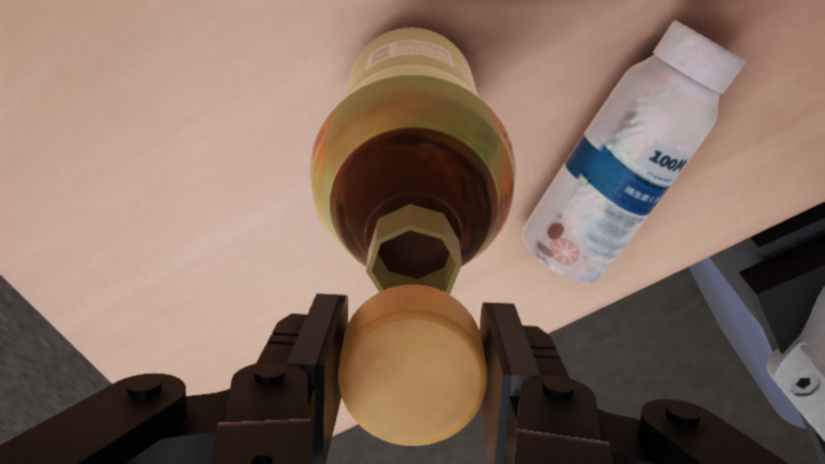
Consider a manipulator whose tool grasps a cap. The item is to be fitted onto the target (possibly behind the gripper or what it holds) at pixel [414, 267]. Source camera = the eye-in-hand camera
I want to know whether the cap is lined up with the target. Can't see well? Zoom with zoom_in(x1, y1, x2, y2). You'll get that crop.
zoom_in(220, 150, 530, 460)
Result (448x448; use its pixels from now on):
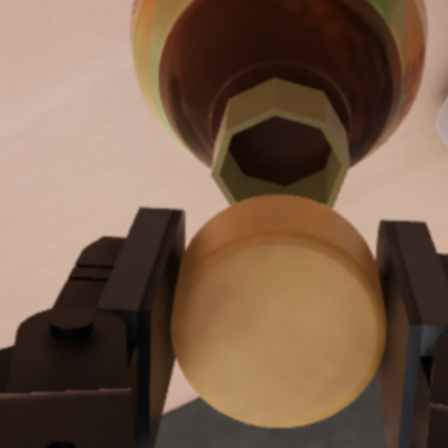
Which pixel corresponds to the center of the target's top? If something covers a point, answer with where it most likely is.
(280, 170)
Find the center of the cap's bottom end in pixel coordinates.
(278, 286)
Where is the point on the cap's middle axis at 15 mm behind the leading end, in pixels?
(277, 332)
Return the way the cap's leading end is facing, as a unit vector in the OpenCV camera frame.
[0.01, -0.27, 0.96]
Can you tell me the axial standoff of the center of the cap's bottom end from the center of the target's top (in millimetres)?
35.3 mm
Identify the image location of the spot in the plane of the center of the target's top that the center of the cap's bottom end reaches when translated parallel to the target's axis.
(279, 170)
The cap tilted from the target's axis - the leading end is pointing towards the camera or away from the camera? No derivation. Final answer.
away
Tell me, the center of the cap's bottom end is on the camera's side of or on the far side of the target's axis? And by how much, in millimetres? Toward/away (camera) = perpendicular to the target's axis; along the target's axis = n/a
far side, 0.1 mm
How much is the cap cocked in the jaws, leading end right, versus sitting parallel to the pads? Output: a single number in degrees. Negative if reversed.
0
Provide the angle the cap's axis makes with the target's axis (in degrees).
12 deg
